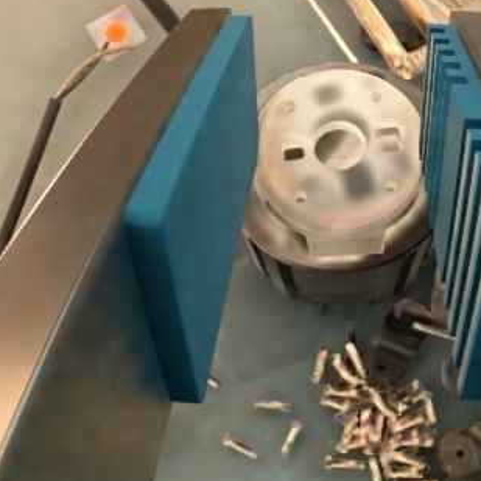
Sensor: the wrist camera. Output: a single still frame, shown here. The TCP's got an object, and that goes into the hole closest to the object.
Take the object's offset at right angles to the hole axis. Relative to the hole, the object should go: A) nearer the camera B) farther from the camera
B
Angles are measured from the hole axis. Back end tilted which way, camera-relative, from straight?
Toward the camera.
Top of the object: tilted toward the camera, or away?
Toward
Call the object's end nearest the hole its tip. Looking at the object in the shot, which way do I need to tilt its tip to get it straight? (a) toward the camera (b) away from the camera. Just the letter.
a
